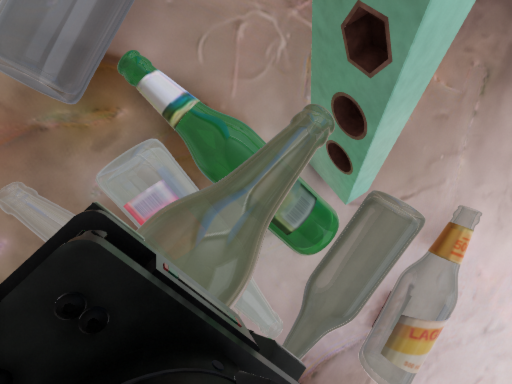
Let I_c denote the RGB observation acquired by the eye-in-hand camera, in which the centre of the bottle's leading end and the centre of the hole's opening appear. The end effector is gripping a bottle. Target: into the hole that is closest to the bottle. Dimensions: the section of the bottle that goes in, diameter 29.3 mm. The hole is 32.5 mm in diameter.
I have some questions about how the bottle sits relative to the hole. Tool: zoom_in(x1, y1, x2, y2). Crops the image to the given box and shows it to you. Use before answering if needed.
zoom_in(170, 0, 440, 270)
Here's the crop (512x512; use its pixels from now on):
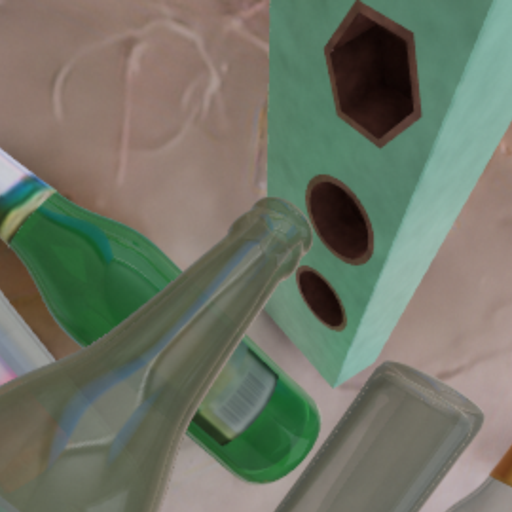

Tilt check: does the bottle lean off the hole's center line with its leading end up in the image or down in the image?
Up

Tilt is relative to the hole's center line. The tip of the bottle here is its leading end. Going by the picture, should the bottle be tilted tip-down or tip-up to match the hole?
tip-down

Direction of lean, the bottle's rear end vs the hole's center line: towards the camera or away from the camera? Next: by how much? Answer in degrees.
Towards, 10°

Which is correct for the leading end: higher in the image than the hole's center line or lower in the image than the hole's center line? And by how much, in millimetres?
Higher, 10 mm

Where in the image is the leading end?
(285, 223)

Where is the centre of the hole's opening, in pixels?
(337, 221)

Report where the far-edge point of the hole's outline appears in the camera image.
(319, 231)

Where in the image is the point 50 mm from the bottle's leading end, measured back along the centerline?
(201, 316)

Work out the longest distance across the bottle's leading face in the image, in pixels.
69 px

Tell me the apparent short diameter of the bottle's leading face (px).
41 px

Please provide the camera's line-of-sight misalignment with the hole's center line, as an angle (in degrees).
61°

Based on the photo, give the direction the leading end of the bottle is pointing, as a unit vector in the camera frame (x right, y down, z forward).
[0.65, -0.73, 0.20]

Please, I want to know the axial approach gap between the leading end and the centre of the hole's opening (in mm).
18 mm

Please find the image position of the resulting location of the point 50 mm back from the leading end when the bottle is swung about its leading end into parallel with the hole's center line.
(174, 293)

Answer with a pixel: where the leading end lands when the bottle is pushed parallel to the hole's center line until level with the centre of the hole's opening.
(323, 199)

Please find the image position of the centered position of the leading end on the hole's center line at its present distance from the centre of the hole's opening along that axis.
(299, 245)

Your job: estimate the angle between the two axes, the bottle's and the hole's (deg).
18°
